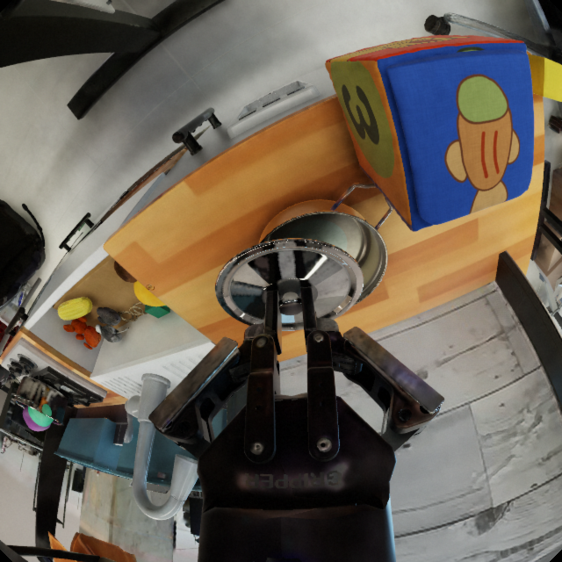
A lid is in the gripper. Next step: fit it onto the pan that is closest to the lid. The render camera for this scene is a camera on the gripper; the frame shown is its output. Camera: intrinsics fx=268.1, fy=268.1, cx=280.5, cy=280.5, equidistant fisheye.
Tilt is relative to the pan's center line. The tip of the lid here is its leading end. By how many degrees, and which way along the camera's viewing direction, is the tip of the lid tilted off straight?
6.4° toward the camera
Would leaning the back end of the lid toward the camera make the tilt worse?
No
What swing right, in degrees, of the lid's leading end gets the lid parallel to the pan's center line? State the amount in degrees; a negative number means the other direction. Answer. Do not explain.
-0.9
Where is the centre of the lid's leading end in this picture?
[290, 291]
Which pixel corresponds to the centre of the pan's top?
[321, 272]
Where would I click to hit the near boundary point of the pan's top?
[314, 211]
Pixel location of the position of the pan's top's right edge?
[388, 263]
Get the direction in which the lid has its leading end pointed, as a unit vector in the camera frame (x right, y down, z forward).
[-0.04, -0.78, 0.63]
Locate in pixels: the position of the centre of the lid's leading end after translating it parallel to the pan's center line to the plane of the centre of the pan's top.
[288, 276]
